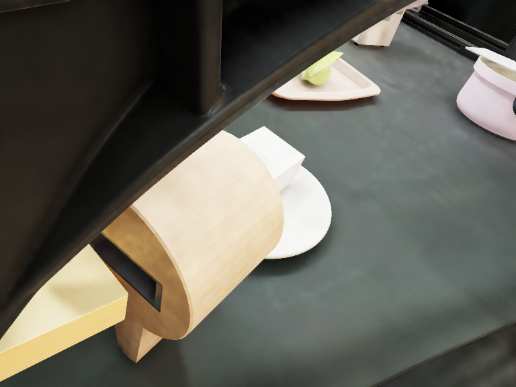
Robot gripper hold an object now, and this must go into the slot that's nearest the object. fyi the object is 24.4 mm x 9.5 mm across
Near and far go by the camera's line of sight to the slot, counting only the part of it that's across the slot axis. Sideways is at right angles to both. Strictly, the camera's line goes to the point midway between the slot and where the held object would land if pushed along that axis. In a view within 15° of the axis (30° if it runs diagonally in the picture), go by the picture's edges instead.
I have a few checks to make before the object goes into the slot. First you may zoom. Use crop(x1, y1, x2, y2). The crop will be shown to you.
crop(0, 140, 230, 370)
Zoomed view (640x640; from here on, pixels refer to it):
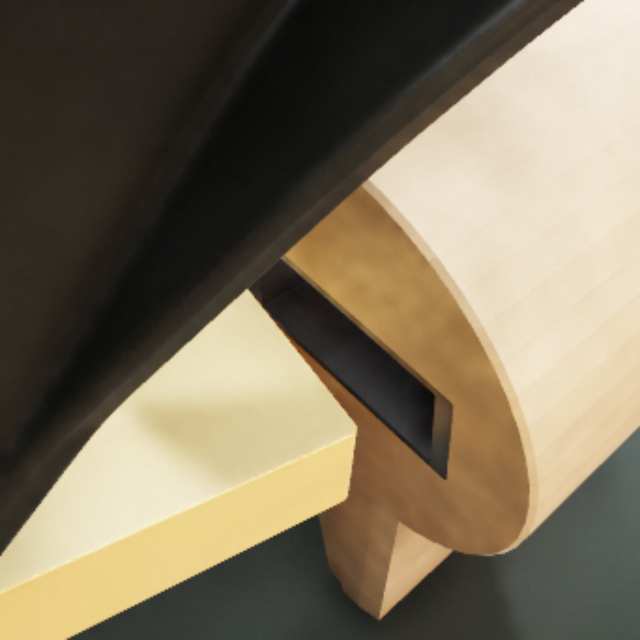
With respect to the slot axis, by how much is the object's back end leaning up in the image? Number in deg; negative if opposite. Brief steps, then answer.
Leading end at [294, 384]
10 mm back along its center line: [191, 424]
If it were straight, that would be at [201, 447]
The difference has a component of 25.0 px up in the image
At about 10.6 px/mm, that's 25.0 / 10.6 = 2.4 mm
Its back end leans asin(2.4 / 10) = 14° that way, so its leading end points down in the image
=> 14
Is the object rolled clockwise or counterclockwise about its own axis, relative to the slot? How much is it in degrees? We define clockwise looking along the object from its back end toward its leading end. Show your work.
Across its leading end, its midline runs from [239, 312] to [356, 465]
Matched to the slot, that would run from [239, 305] to [355, 472]
So it's rolled about 5° counterclockwise
=> Counterclockwise, 5 deg
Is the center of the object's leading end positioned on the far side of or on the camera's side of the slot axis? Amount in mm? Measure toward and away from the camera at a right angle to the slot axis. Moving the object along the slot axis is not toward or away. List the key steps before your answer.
Leading end at [294, 384], slot at [341, 347]
Gap along the axis ≈ 4.4 mm
Pushed straight in, it lands at [331, 359]
Its miss has a component of 15.3 px away from the camera
Scale that way ≈ 3.62 px/mm
Offset = 15.3 / 3.62 = 4.2 mm
=> Far side, 4.2 mm
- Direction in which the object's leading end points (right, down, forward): [0.66, -0.20, 0.73]
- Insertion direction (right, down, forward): [0.58, -0.43, 0.69]
